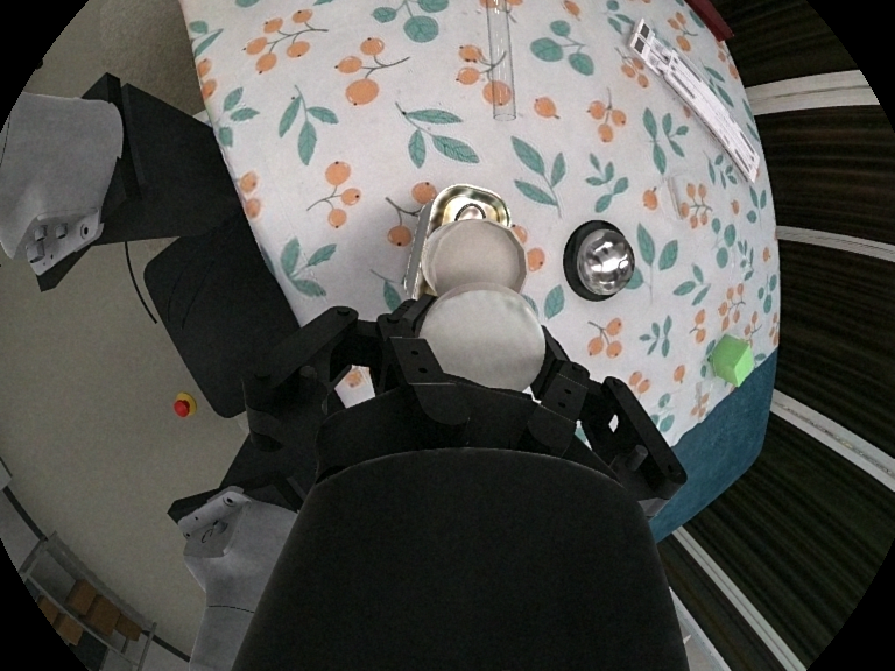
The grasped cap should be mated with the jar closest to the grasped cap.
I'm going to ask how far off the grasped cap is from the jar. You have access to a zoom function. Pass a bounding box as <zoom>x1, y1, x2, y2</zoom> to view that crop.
<zoom>270, 150, 650, 530</zoom>
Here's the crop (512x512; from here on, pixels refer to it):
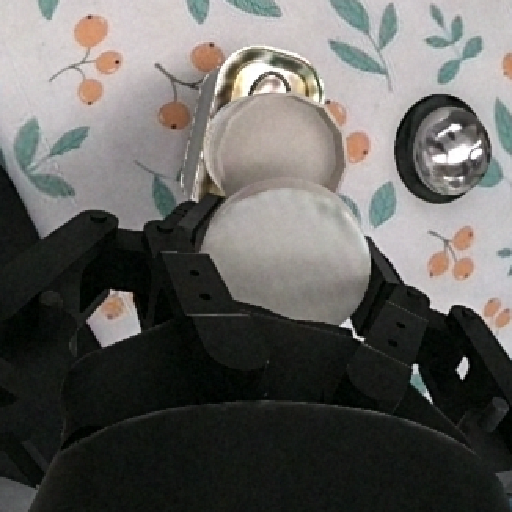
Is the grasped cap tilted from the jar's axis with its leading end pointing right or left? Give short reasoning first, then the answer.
Leading end at (284, 257)
10 mm back along its center line: (284, 269)
If it were straight, that would be at (292, 267)
The difference has a component of 7.3 px left
At about 3.04 px/mm, that's 7.3 / 3.04 = 2.4 mm
Its back end leans asin(2.4 / 10) = 14° that way, so its leading end points right
Answer: Right
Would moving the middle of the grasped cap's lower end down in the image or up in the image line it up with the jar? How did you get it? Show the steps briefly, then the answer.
Leading end at (284, 257), jar at (285, 159)
Gap along the axis ≈ 14.2 mm
Pushed straight on, it lands at (273, 245)
Its miss has a component of 85.7 px down in the image
Scale that way ≈ 2.74 px/mm
Offset = 85.7 / 2.74 = 31.3 mm
Answer: Up
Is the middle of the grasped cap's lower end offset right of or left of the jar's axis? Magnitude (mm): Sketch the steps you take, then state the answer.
Leading end at (284, 257), jar at (285, 159)
Gap along the axis ≈ 14.2 mm
Pushed straight on, it lands at (273, 245)
Its miss has a component of 10.0 px left
Scale that way ≈ 2.71 px/mm
Offset = 10.0 / 2.71 = 3.7 mm
Answer: 3.7 mm left
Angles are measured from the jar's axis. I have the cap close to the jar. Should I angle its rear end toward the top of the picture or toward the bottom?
Top
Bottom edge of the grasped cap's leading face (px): (281, 327)
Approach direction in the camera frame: [-0.17, -0.29, 0.94]
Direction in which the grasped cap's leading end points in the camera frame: [0.07, -0.38, 0.92]
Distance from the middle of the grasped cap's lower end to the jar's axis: 31.5 mm
